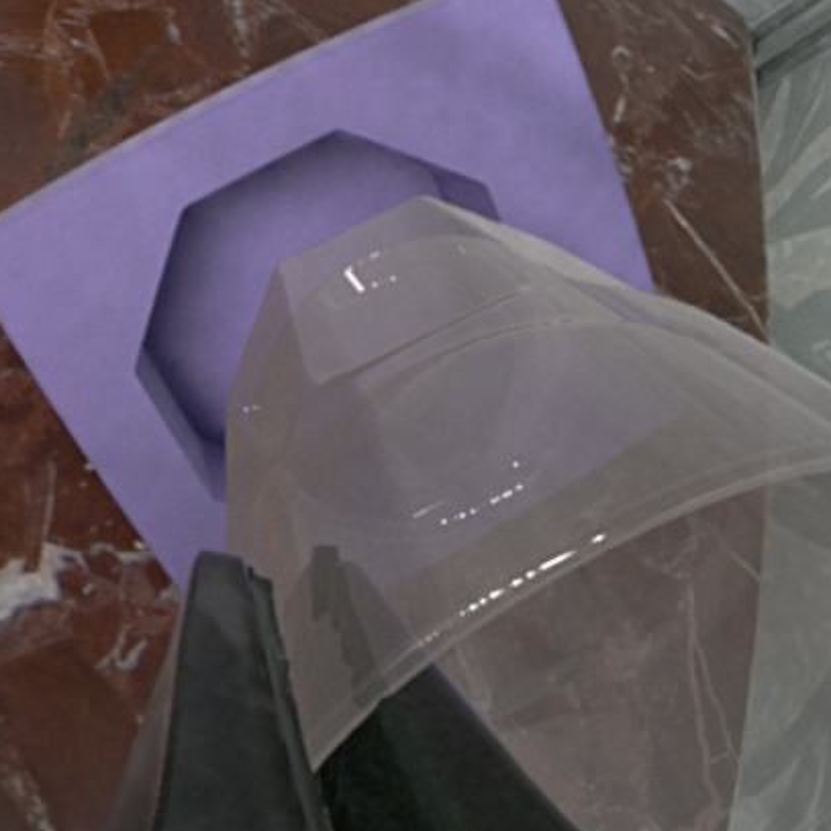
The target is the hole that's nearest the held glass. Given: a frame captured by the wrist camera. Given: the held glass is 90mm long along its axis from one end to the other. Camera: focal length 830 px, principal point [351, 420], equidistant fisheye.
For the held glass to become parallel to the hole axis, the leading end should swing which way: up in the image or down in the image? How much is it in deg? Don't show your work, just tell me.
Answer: 9 degrees down

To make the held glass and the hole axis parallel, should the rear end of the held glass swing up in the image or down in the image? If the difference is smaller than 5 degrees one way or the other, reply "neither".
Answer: Up

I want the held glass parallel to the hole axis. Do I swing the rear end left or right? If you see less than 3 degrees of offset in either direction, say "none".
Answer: none

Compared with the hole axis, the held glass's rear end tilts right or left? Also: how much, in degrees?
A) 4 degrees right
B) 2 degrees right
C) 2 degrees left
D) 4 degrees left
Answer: C

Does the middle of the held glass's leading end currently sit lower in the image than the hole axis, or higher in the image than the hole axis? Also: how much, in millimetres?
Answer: 5 mm lower

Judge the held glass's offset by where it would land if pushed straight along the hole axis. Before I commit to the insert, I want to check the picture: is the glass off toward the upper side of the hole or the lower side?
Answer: It's off toward the lower side in the picture.
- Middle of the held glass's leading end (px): [412, 374]
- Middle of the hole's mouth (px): [347, 343]
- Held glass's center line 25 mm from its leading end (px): [460, 450]
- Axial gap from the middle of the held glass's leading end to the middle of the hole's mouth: 5 mm
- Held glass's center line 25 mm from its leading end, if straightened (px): [467, 426]
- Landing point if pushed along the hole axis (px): [403, 365]
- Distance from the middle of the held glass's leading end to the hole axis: 12 mm
